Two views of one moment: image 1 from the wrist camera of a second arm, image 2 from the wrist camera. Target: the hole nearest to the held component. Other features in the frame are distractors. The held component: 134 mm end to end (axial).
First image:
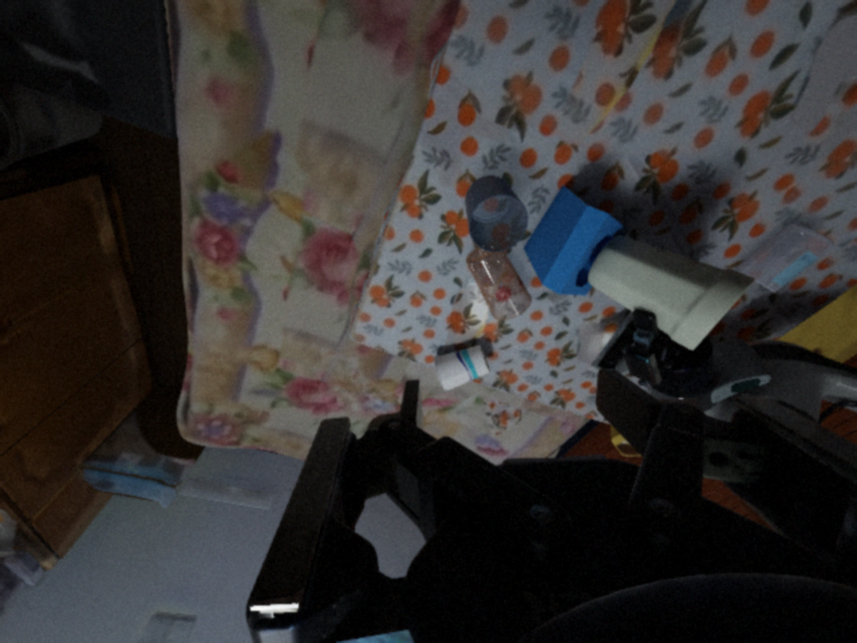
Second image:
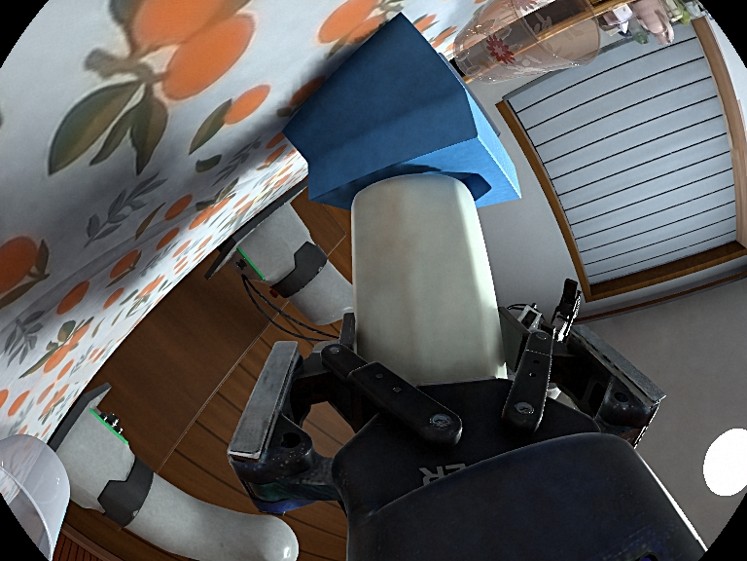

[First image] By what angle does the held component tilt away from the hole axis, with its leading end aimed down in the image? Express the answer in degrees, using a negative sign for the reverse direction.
0

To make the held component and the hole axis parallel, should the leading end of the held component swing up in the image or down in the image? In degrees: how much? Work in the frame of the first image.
0°

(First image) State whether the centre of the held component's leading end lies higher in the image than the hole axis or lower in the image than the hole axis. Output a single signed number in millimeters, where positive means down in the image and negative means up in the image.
-7

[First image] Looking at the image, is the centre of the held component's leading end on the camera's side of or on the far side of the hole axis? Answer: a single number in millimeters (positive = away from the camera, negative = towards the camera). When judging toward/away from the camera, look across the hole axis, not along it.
17

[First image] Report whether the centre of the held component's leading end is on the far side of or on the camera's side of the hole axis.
far side
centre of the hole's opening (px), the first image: (594, 262)
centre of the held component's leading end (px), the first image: (603, 259)
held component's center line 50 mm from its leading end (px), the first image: (642, 278)
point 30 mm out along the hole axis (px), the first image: (617, 273)
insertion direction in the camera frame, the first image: [-0.63, -0.54, 0.56]
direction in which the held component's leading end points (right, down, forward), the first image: [-0.62, -0.55, 0.56]
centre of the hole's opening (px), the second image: (432, 195)
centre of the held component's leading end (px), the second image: (409, 195)
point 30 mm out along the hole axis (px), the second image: (439, 243)
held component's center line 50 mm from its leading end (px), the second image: (420, 283)
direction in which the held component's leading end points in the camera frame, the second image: [-0.10, -0.99, 0.07]
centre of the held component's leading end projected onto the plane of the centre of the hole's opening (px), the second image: (409, 191)
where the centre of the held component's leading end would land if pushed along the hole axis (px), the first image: (601, 258)
